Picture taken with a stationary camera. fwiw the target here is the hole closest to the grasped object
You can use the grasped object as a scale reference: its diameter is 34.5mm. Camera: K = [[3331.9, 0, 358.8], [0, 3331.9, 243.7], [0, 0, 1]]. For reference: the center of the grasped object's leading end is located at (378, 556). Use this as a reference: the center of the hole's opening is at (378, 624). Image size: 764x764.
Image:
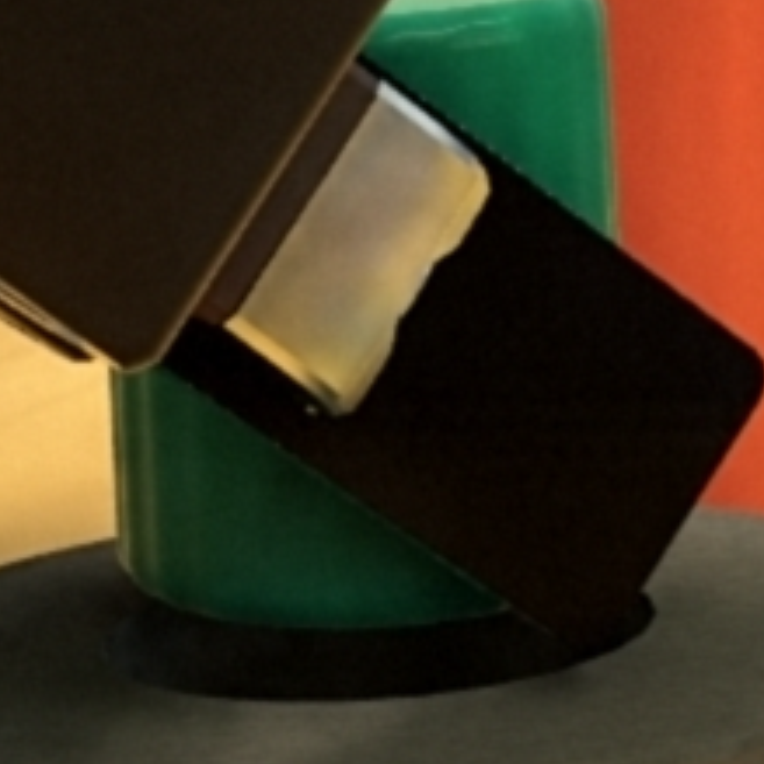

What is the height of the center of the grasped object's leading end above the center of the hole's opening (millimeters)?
4.5 mm
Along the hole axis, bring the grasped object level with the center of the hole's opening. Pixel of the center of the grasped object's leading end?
(383, 622)
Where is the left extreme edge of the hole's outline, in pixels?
(100, 644)
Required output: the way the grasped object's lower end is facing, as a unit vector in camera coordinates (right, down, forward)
[0.05, 0.98, 0.19]
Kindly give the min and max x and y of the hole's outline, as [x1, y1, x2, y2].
[100, 557, 657, 702]
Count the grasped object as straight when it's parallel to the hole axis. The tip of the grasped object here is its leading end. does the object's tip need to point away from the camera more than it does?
no
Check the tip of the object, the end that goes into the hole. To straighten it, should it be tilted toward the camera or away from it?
Toward the camera
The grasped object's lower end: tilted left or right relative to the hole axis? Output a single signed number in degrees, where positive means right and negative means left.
-1
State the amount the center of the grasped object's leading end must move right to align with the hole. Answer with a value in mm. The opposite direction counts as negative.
-0.3
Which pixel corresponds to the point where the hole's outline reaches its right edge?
(656, 604)
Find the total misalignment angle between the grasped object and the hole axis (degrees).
3°
